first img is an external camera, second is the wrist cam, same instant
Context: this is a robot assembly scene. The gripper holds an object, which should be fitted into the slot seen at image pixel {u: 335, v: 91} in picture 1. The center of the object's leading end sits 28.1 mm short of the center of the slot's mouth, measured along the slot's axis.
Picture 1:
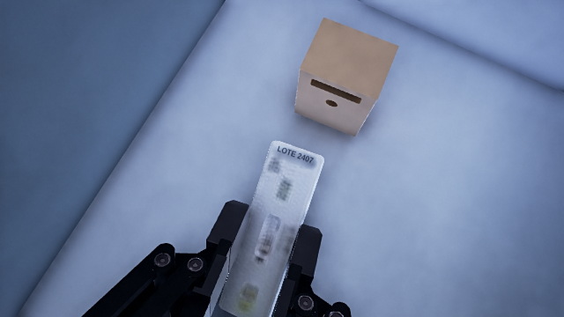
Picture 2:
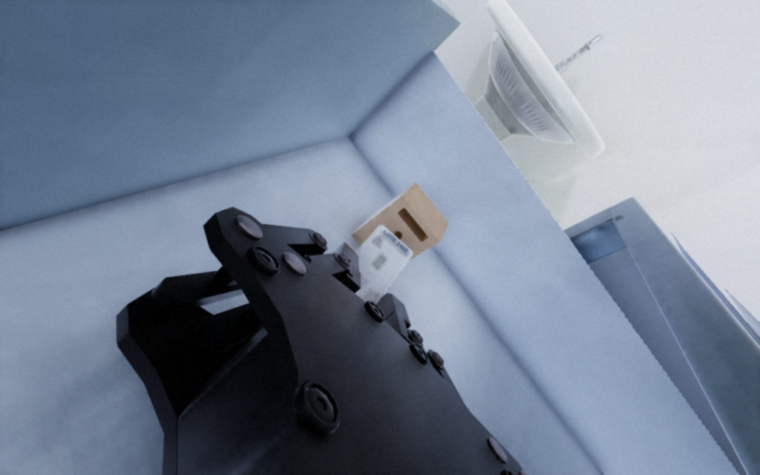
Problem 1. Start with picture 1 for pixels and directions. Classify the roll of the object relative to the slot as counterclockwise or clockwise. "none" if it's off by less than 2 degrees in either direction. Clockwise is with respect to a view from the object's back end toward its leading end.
counterclockwise
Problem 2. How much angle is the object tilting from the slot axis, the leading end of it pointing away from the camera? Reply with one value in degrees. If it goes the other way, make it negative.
-22.1
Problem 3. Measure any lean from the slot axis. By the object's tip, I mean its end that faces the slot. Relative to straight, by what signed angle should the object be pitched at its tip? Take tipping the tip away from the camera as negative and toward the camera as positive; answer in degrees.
-22.1°
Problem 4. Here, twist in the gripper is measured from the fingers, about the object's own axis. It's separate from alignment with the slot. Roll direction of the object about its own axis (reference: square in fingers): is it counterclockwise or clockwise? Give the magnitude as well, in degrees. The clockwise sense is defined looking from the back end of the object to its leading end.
11.5 degrees counterclockwise
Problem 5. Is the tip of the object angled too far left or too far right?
Too far left
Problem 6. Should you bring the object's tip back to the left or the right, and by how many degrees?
The right, 5.0°
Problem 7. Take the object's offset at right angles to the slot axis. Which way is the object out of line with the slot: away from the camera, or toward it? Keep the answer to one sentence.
It is out of line toward the camera.
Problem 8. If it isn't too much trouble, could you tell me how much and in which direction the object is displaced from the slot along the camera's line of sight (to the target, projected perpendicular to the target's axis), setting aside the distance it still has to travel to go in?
3.3 mm toward the camera
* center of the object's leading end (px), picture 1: [298, 148]
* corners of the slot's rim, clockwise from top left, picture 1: [311, 78], [362, 98], [359, 104], [310, 84]
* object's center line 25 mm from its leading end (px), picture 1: [277, 212]
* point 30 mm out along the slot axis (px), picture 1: [305, 159]
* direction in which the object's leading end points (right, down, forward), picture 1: [0.31, -0.94, -0.11]
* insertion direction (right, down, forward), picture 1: [0.40, -0.88, 0.26]
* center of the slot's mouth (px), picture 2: [413, 225]
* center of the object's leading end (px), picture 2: [396, 239]
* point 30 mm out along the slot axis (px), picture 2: [394, 251]
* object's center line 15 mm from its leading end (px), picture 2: [378, 262]
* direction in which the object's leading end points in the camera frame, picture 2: [0.55, -0.64, 0.55]
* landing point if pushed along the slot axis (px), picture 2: [413, 216]
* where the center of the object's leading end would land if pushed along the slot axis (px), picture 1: [327, 83]
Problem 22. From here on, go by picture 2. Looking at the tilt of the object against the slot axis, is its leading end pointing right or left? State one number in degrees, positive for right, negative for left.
13.3
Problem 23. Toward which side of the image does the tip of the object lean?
Right
